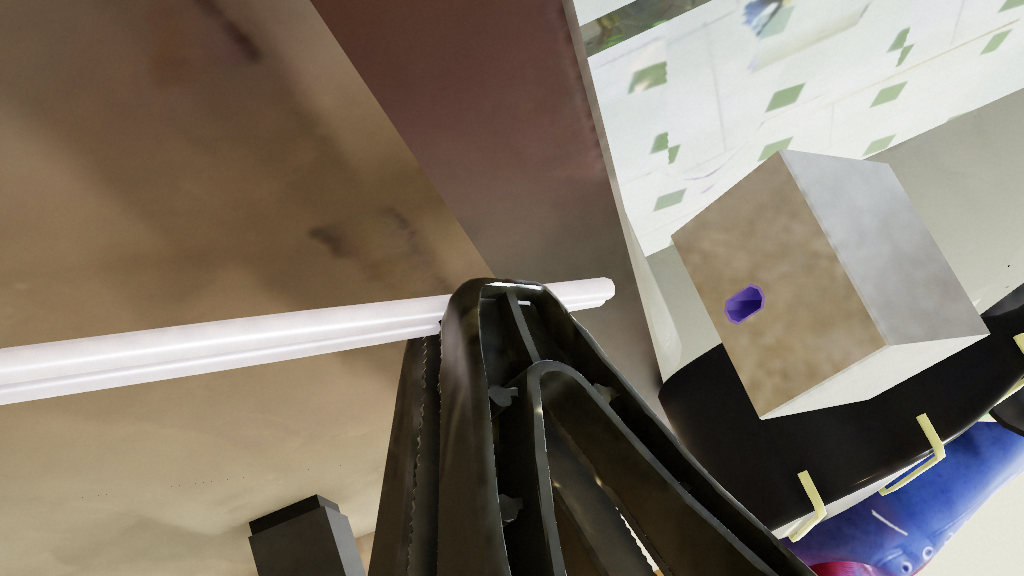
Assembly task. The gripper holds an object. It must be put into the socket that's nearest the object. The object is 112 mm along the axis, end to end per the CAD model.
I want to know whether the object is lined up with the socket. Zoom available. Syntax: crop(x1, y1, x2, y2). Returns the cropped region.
crop(420, 120, 780, 480)
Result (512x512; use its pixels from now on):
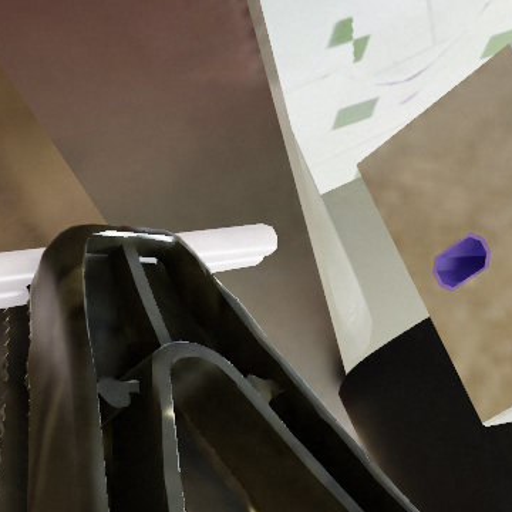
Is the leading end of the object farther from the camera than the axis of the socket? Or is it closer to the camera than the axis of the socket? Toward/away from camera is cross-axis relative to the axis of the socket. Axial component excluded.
Farther
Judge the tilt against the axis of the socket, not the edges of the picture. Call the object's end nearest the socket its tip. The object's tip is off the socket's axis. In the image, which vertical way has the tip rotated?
Up
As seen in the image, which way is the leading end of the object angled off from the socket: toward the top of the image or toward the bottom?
top
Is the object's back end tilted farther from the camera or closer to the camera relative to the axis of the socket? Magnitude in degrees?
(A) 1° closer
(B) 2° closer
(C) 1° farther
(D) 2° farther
B
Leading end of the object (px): (259,244)
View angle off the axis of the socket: 34°
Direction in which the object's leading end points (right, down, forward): [0.70, -0.09, 0.71]
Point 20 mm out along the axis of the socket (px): (351,267)
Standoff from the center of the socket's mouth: 32 mm
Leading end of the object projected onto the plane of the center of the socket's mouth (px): (446,238)
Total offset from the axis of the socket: 3 mm
